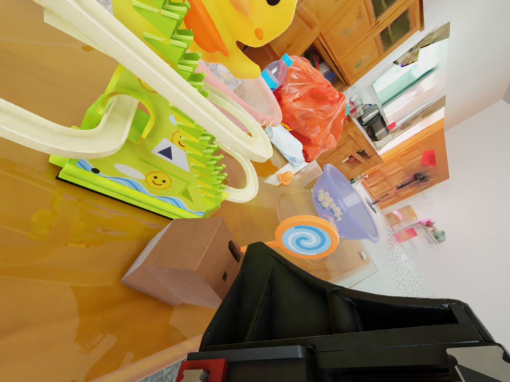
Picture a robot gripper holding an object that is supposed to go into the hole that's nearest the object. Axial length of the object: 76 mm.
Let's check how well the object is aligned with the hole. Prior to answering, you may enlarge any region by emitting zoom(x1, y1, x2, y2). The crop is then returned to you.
zoom(180, 190, 350, 360)
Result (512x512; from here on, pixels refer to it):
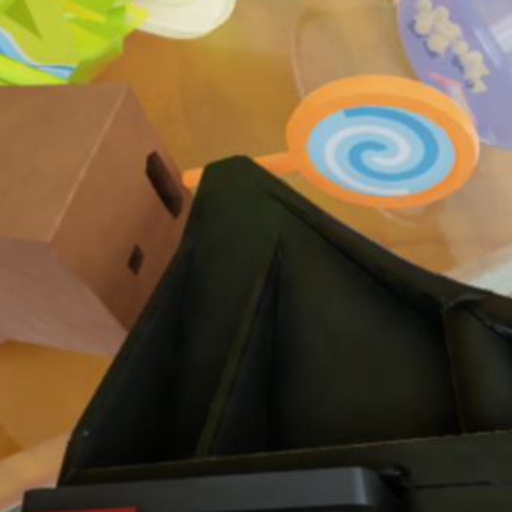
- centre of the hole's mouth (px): (165, 185)
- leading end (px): (184, 179)
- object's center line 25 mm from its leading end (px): (266, 165)
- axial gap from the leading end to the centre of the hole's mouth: 3 mm
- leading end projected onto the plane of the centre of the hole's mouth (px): (175, 179)
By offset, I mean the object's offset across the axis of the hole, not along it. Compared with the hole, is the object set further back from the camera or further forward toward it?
Further back
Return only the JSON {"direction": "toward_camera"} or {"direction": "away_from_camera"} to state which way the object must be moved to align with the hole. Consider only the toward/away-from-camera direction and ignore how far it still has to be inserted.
{"direction": "toward_camera"}
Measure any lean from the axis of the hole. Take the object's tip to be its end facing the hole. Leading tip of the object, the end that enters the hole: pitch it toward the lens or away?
Toward the lens
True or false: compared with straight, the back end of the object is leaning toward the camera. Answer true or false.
true
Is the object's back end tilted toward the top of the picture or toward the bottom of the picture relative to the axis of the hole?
up
